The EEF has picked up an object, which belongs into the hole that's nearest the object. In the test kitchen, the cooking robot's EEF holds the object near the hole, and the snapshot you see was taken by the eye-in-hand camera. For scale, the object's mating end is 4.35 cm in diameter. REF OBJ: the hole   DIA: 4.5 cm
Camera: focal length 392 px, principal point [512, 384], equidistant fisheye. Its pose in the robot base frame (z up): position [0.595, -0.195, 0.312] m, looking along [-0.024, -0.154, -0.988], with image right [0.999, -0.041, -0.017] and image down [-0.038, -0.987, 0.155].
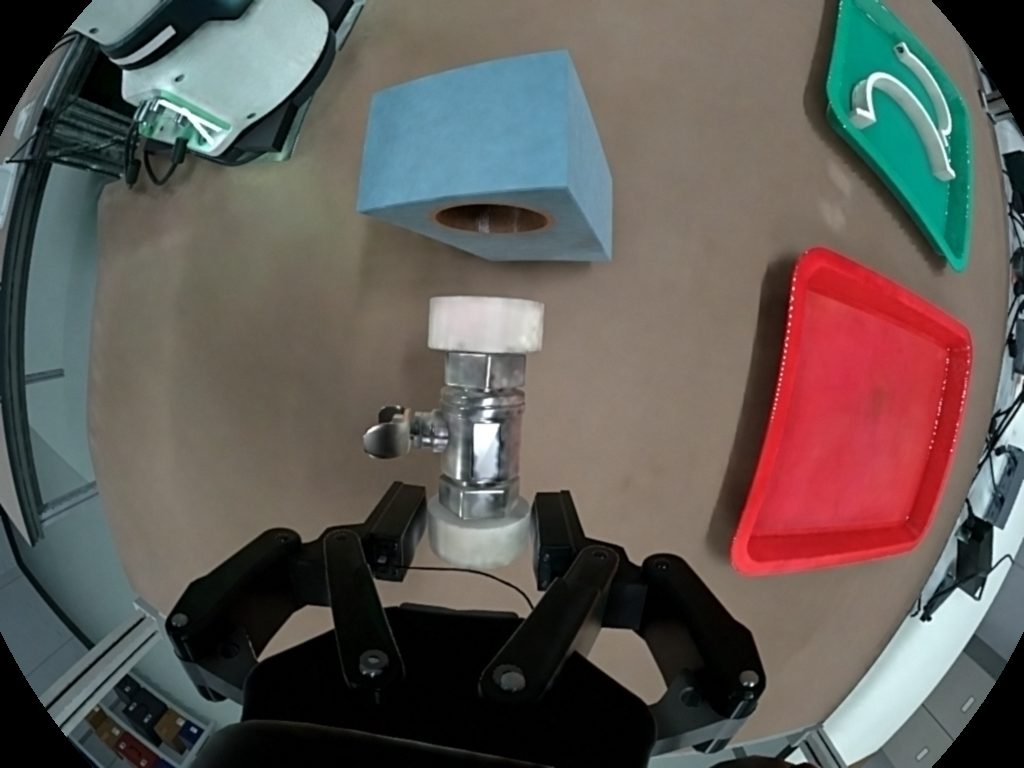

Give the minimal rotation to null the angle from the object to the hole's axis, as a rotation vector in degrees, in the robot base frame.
[1, 0, 0]
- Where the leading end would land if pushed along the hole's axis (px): [491, 217]
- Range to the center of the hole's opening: 16.1 cm
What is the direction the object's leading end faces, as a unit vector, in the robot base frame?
[0.09, 1.00, -0.02]
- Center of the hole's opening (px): [491, 220]
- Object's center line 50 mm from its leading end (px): [481, 428]
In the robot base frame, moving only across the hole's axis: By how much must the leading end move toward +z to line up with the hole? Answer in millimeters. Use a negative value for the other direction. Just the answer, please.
-4
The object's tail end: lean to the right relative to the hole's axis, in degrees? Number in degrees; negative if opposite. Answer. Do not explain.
-1
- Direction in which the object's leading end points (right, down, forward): [0.05, -0.99, -0.14]
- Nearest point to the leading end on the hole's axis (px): [487, 301]
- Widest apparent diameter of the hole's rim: 113 px
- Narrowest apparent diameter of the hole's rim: 29 px
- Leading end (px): [487, 301]
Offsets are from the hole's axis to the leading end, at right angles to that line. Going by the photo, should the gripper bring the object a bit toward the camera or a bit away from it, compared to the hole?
A bit away from the camera, 4 mm.
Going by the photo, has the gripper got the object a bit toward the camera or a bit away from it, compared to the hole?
A bit toward the camera, 4 mm.
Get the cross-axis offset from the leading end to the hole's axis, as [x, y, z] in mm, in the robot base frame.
[-0.1, 0.0, -4.2]
